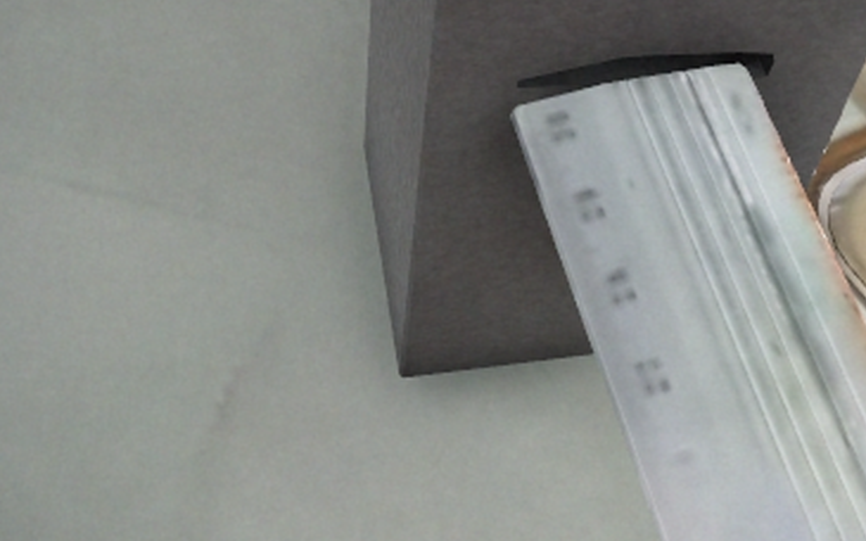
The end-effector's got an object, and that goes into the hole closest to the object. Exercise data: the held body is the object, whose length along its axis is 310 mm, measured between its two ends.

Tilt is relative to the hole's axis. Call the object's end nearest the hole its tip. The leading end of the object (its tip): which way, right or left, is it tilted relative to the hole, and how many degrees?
Left, 3°
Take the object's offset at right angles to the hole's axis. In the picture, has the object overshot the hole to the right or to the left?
It has overshot to the left.
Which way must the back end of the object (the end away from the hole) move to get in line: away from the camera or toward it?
Toward it
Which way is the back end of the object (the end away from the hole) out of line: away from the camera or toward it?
Away from the camera
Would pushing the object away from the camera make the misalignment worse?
No
